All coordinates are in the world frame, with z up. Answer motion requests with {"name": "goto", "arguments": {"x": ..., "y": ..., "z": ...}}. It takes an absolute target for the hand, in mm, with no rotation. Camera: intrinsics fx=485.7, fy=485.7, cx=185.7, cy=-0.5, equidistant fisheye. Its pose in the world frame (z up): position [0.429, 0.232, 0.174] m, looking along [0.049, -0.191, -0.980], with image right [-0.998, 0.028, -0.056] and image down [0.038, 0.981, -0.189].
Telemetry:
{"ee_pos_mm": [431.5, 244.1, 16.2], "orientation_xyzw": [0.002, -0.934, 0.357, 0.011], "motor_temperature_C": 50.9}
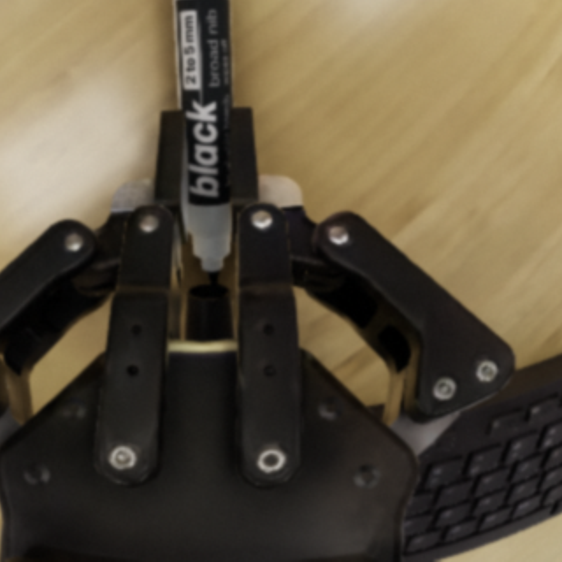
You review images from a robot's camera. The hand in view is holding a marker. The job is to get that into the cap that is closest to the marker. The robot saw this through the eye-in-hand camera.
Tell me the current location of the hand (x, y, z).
[431.5, 244.1, 16.2]

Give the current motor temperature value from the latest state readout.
50.9 C
